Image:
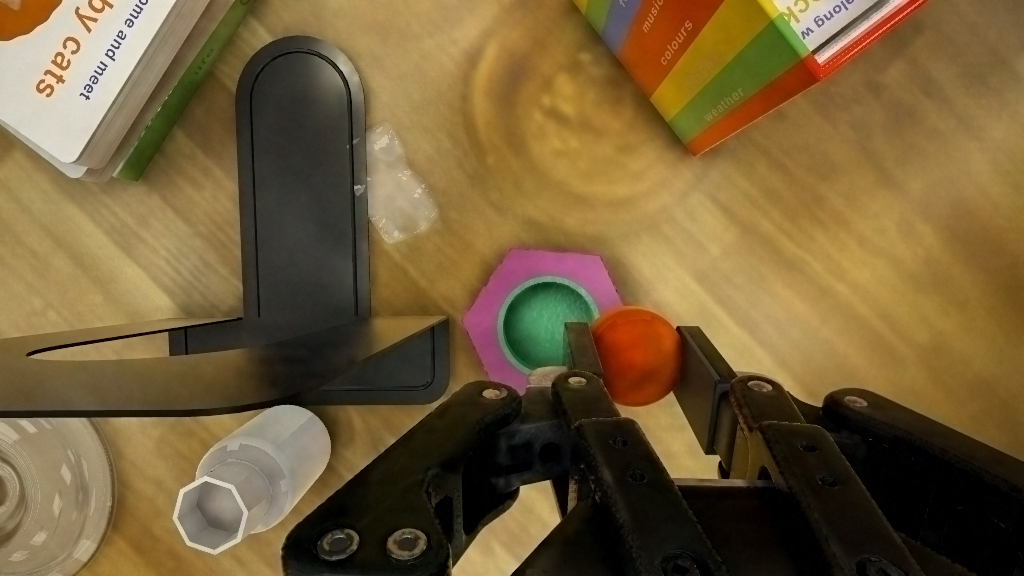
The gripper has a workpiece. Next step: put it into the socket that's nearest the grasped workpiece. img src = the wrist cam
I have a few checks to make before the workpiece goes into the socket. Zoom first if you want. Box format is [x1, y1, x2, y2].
[430, 170, 740, 480]
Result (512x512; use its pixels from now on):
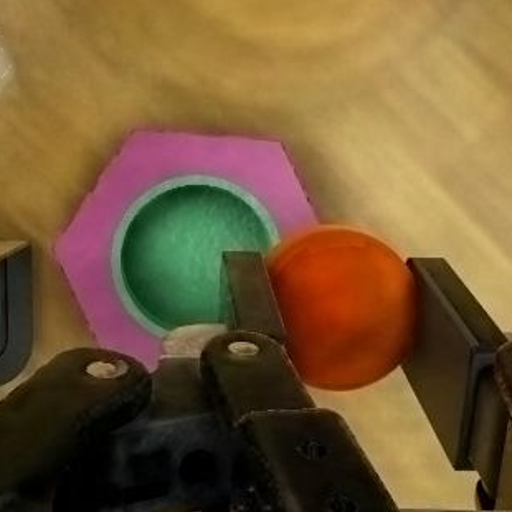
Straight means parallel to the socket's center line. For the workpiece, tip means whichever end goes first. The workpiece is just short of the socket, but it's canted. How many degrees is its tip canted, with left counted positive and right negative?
+3°
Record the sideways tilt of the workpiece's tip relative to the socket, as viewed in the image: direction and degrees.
Left, 3°
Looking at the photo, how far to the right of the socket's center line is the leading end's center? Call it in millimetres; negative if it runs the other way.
+23.5
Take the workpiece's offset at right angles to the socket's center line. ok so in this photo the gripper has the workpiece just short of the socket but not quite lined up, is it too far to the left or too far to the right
too far to the right
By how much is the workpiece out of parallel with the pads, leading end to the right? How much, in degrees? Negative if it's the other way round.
-2
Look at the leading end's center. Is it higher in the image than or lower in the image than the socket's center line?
lower
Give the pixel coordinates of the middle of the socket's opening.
x=196, y=260
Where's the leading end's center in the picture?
x=326, y=301
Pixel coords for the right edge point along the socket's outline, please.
x=273, y=261
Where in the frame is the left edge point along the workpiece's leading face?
x=249, y=301
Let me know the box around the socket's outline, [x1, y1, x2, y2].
[120, 184, 273, 336]
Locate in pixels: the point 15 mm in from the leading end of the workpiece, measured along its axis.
x=346, y=317
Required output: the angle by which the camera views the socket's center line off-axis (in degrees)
8°
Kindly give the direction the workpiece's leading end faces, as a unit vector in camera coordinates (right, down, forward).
[-0.02, -0.07, 1.00]
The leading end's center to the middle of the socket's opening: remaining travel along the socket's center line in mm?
Can't tell exactly from nearly end-on: about 25 to 47 mm. A look from the side would help.
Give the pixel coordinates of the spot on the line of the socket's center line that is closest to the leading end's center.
x=203, y=284
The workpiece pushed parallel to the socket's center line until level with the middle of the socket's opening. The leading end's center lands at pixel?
x=299, y=274
